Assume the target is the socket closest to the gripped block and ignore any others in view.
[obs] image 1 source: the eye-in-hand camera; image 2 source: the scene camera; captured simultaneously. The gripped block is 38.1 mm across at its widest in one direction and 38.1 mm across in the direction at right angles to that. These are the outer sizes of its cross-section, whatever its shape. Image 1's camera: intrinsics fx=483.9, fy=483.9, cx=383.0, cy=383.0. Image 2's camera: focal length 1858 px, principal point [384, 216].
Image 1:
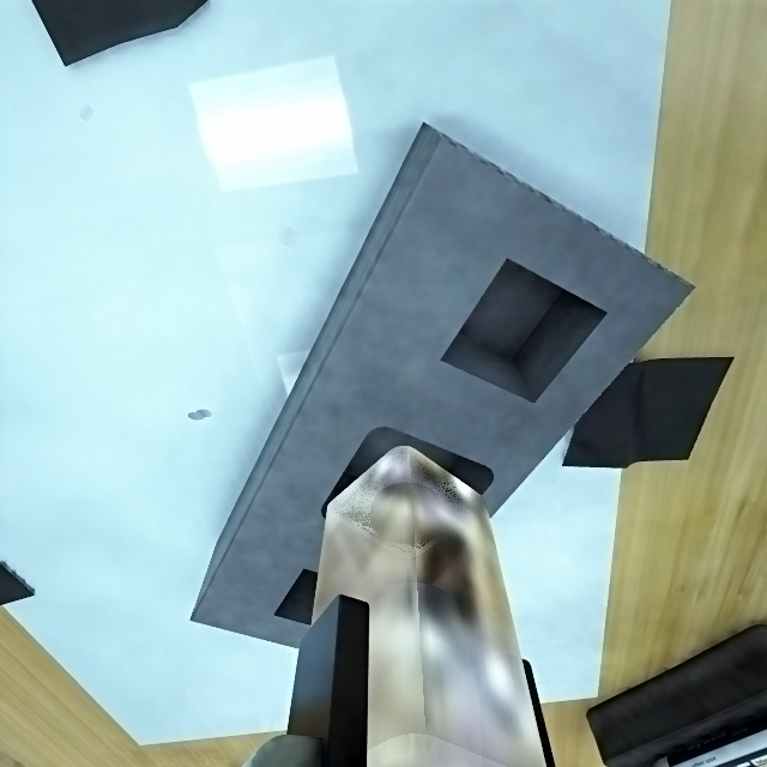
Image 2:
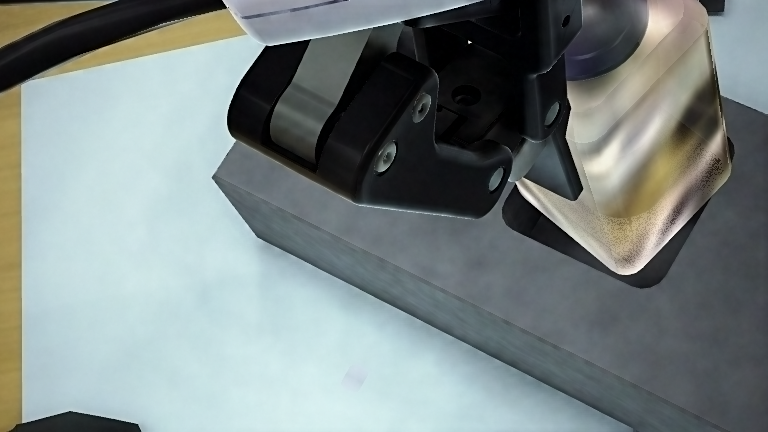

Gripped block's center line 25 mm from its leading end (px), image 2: [610, 131]
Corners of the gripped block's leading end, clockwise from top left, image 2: [619, 74], [740, 167], [628, 285], [509, 186]
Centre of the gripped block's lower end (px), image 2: [623, 177]
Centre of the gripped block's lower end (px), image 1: [406, 504]
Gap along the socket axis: 2.1 mm
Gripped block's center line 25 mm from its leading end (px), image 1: [408, 573]
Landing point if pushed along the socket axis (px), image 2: [624, 181]
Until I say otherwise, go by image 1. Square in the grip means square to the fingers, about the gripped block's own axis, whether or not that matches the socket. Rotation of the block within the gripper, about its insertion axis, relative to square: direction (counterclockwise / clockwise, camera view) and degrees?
clockwise, 12°
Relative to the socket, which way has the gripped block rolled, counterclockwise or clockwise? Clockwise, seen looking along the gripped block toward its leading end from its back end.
Clockwise
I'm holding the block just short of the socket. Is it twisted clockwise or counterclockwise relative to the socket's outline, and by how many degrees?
Clockwise, 14 degrees.
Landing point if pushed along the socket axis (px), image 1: [405, 499]
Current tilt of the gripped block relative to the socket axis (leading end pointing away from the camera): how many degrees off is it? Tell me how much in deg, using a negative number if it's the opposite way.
-1
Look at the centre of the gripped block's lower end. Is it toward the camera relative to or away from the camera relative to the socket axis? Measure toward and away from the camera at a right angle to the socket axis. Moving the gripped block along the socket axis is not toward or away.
Away
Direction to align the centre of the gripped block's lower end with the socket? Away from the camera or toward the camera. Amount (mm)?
Toward, 1.8 mm
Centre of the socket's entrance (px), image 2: [617, 181]
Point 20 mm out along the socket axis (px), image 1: [409, 546]
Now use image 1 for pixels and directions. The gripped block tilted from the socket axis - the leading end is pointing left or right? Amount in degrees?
Right, 1°
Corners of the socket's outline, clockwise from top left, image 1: [375, 421], [501, 472], [430, 556], [315, 517]
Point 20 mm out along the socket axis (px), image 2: [605, 144]
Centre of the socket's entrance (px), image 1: [405, 495]
